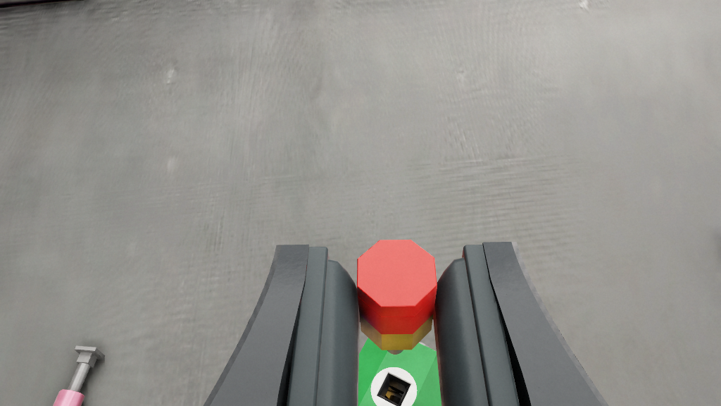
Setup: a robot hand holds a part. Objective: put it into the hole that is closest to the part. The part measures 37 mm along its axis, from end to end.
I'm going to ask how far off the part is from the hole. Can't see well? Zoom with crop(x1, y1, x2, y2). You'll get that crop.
crop(320, 256, 470, 406)
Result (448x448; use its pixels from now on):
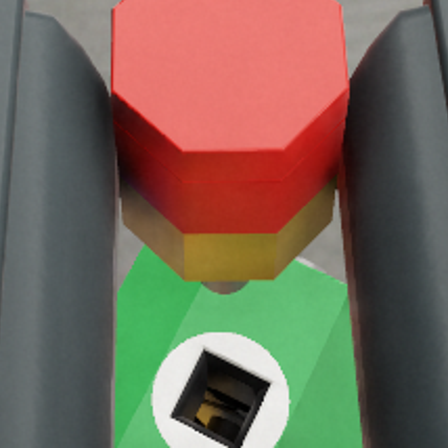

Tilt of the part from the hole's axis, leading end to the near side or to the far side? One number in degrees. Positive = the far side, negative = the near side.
-1

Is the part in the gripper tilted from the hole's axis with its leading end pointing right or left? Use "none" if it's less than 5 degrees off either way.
none

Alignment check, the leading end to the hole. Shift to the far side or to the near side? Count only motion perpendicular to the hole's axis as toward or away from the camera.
near side

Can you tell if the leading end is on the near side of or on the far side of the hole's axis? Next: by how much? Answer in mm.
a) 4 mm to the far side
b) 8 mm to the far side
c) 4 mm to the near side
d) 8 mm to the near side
a

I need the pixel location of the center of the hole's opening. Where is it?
(220, 399)

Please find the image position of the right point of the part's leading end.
(250, 276)

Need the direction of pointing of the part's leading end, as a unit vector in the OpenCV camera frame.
[0.04, 0.63, 0.77]

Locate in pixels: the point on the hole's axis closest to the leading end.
(219, 315)
